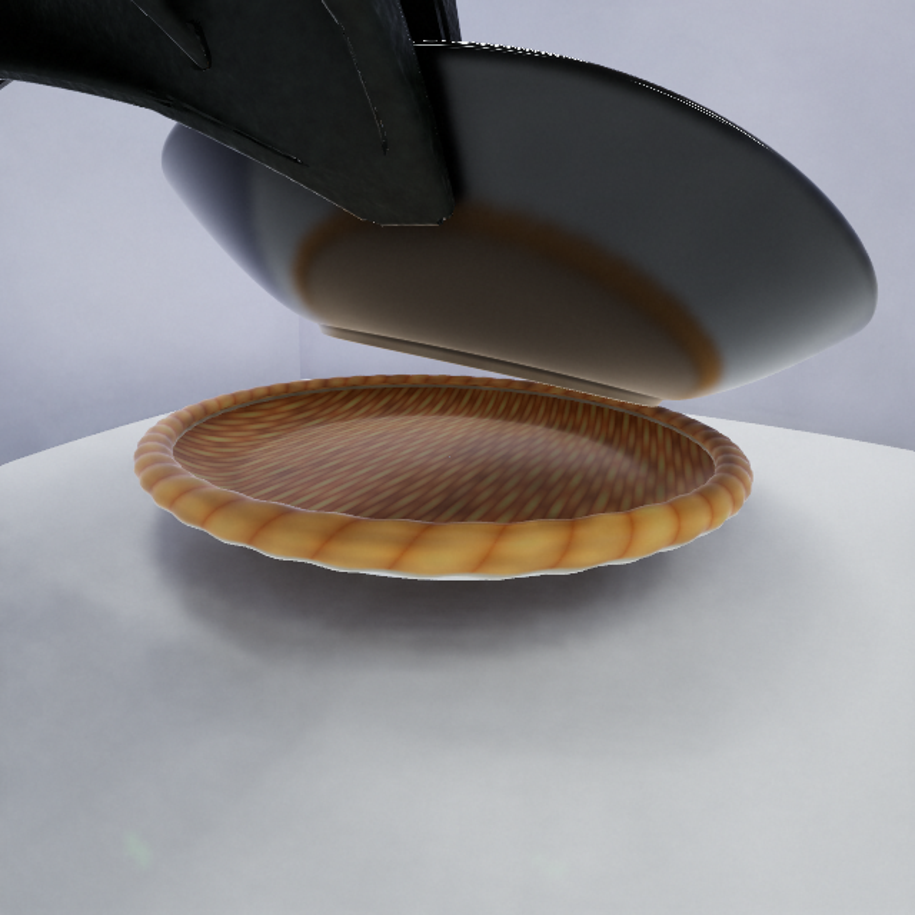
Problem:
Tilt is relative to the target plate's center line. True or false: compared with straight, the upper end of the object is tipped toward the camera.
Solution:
False
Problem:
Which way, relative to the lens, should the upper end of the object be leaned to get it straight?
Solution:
Toward the lens
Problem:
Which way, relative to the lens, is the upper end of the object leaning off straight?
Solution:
Away from the lens
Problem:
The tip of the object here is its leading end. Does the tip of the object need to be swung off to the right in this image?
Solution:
Yes.
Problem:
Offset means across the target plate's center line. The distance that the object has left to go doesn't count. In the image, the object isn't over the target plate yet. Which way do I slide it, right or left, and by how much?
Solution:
Left, 13 mm
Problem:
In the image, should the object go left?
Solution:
Yes
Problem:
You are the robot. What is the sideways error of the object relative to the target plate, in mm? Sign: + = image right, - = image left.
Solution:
+13 mm
